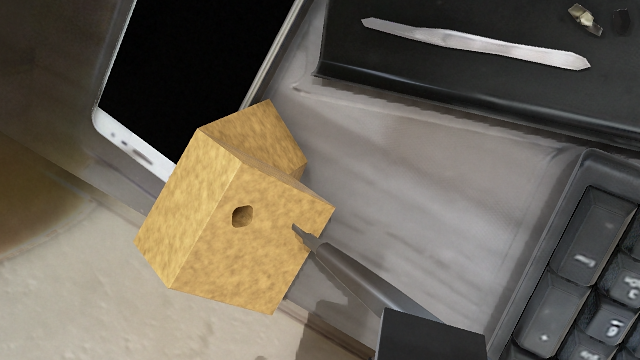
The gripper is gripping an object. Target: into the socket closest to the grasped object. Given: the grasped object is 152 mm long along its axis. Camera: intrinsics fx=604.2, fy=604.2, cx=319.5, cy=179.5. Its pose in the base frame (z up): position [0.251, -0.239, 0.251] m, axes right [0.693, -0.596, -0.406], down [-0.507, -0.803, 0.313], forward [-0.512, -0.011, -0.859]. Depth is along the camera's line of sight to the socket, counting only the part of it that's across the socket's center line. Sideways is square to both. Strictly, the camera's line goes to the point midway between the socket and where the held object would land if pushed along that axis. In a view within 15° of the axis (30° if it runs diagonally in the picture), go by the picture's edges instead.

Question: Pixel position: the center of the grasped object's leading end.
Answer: (292, 226)
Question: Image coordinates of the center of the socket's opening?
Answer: (242, 216)
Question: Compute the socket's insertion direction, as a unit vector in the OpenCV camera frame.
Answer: [-0.57, -0.38, 0.73]
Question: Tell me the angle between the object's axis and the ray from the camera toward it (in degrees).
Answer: 55 degrees
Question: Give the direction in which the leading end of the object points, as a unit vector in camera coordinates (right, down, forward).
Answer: [-0.67, -0.47, 0.58]
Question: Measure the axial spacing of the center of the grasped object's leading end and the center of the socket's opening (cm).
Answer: 2.81 cm
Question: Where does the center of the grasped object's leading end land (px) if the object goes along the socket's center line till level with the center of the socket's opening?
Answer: (250, 192)
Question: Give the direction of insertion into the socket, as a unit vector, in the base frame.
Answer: [-0.58, 0.63, -0.52]
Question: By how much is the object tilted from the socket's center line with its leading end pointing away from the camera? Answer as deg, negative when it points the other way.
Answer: -12
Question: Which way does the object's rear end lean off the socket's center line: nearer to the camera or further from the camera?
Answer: Further
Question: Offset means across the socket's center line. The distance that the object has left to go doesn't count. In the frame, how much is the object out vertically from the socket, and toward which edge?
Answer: 8.6 mm, toward the top edge
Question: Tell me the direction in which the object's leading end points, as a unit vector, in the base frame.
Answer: [-0.52, 0.77, -0.38]
